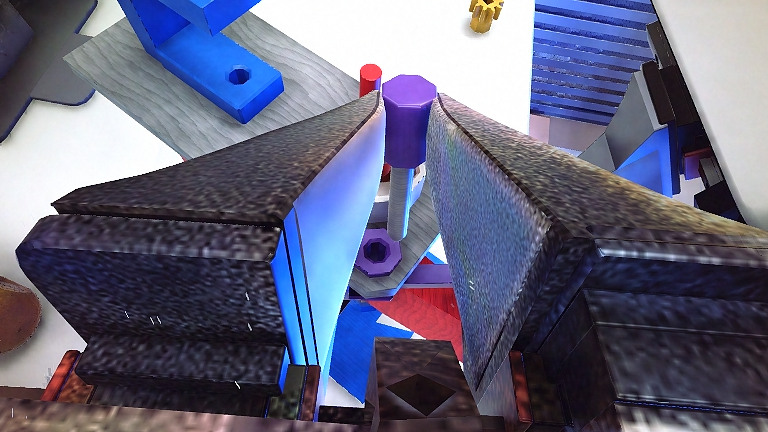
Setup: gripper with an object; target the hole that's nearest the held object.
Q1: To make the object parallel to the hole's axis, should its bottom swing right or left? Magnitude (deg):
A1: Left, 4 degrees
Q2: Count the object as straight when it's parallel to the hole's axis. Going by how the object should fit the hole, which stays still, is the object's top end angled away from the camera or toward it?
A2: The top end is angled 13 degrees away from the camera.
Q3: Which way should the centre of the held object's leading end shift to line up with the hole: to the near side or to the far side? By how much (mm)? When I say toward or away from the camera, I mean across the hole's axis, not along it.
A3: Near side, 4 mm
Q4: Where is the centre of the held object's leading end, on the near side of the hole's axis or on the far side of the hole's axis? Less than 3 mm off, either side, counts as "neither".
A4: Far side
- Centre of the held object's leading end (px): [396, 237]
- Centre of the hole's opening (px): [376, 250]
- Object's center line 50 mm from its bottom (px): [406, 129]
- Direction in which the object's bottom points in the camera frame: [-0.03, 0.62, 0.78]
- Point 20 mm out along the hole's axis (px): [379, 229]
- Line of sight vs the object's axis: 36 degrees
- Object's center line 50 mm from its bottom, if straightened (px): [413, 164]
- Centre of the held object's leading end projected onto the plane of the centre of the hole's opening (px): [394, 244]
